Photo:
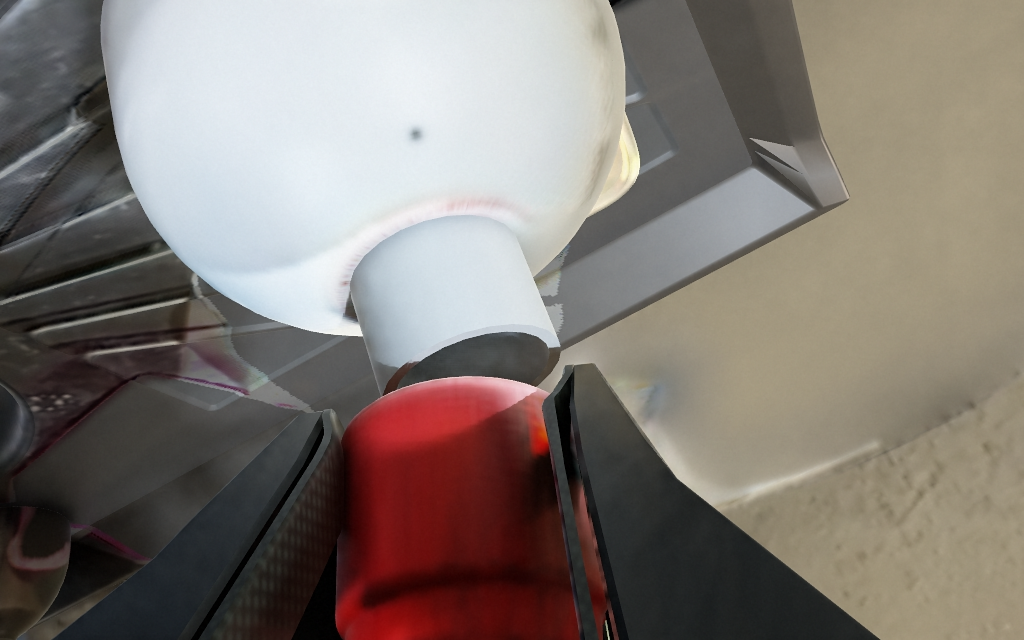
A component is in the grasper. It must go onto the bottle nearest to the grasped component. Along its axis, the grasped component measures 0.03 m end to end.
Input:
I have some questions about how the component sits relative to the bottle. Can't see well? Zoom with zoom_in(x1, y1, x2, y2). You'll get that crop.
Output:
zoom_in(250, 140, 710, 600)
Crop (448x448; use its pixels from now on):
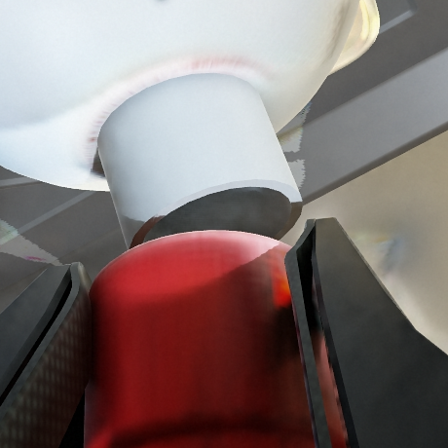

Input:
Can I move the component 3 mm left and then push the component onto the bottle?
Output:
Not yet. That move goes the wrong way. Tilt the component's rear end 13 degrees right and 8 degrees away from the camera, pivoting on its leading end. Shift the component 3 mm right. Then push it straight on.

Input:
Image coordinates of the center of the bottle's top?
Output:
(217, 231)

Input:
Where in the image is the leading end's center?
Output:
(207, 288)

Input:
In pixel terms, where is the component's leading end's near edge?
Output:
(187, 225)

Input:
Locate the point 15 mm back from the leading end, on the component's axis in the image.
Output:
(214, 407)

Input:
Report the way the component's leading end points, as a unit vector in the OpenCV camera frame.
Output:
[-0.08, -0.80, 0.59]

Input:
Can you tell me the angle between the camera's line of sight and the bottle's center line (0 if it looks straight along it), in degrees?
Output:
64 degrees

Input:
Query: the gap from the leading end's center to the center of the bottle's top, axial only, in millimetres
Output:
7 mm

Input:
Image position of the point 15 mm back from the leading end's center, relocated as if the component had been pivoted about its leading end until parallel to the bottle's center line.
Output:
(246, 405)

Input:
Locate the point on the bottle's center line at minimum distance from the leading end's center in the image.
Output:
(235, 281)

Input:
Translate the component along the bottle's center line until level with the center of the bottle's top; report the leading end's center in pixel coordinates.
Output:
(190, 238)
